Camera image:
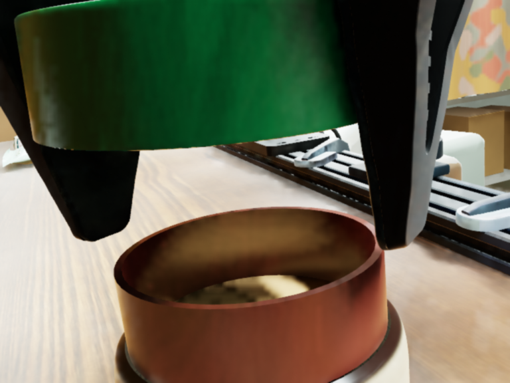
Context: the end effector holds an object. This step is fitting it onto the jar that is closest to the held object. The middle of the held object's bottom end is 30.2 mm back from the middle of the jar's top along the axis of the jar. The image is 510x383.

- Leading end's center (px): (214, 116)
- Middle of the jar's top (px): (248, 245)
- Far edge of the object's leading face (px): (214, 100)
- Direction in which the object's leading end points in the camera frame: [0.08, 0.96, 0.26]
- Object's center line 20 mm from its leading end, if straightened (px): (201, 9)
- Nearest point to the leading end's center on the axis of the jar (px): (232, 110)
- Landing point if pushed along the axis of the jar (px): (232, 258)

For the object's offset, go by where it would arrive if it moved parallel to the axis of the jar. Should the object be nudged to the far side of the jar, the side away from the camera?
Yes

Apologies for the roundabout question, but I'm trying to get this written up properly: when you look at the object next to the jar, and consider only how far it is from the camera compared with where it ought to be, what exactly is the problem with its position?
It's too close to the camera

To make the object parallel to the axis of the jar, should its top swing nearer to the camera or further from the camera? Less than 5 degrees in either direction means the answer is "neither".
neither

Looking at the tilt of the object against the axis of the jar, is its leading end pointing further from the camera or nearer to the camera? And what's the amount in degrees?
0 degrees

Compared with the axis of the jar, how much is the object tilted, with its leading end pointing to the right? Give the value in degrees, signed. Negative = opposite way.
-2

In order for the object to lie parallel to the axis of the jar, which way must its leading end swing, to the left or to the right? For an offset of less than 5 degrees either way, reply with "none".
none
